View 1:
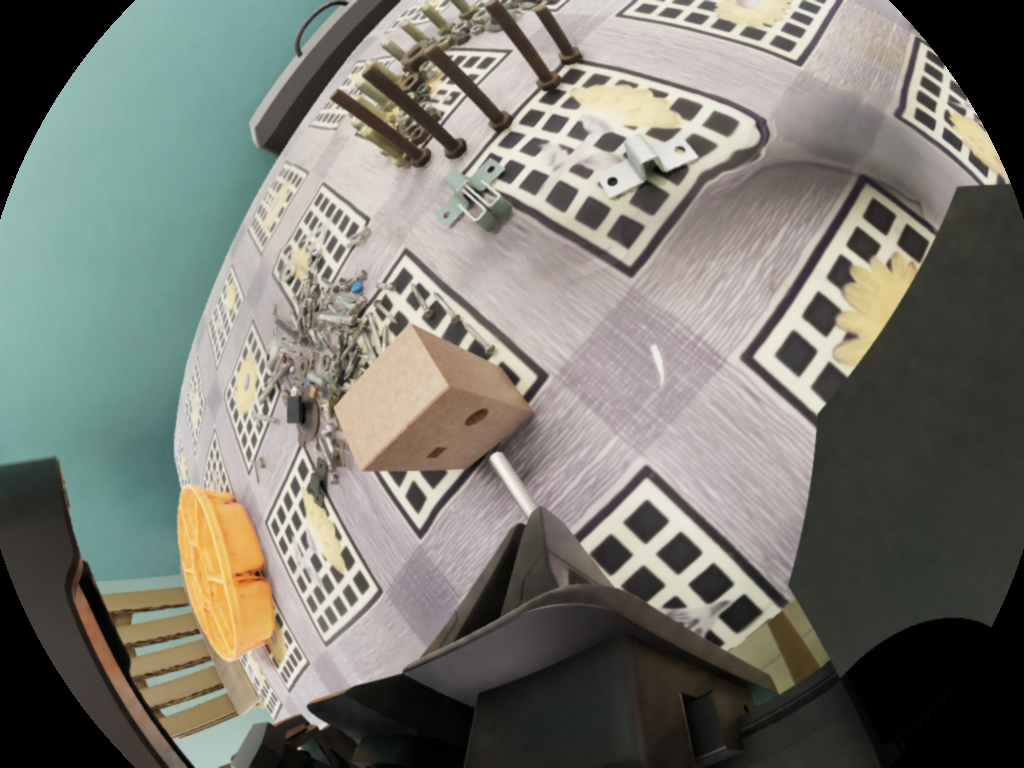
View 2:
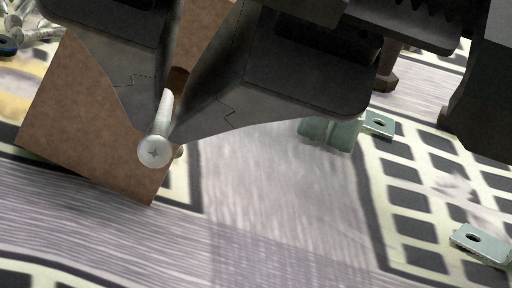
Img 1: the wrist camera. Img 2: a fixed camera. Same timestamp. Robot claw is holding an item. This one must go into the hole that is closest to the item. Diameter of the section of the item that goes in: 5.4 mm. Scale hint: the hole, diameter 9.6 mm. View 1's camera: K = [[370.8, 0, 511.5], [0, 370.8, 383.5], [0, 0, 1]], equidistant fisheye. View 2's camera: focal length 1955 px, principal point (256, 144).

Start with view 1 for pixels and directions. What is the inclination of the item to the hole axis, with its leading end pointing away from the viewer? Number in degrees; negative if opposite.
6
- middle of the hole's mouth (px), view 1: (476, 417)
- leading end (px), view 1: (494, 455)
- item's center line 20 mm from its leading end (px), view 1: (526, 503)
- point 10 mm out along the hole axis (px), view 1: (491, 440)
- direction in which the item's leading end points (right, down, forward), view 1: [-0.53, -0.70, 0.49]
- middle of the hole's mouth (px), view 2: (176, 82)
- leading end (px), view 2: (163, 96)
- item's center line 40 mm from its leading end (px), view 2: (156, 142)
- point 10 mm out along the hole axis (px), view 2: (171, 95)
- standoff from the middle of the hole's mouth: 15.1 mm
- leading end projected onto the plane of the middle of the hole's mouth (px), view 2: (170, 77)
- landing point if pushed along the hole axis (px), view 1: (471, 420)

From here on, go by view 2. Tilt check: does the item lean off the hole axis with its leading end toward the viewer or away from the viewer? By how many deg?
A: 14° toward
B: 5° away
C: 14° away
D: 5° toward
B

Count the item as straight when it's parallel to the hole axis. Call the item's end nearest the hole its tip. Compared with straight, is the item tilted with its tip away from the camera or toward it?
It's tilted with its tip away from the camera.
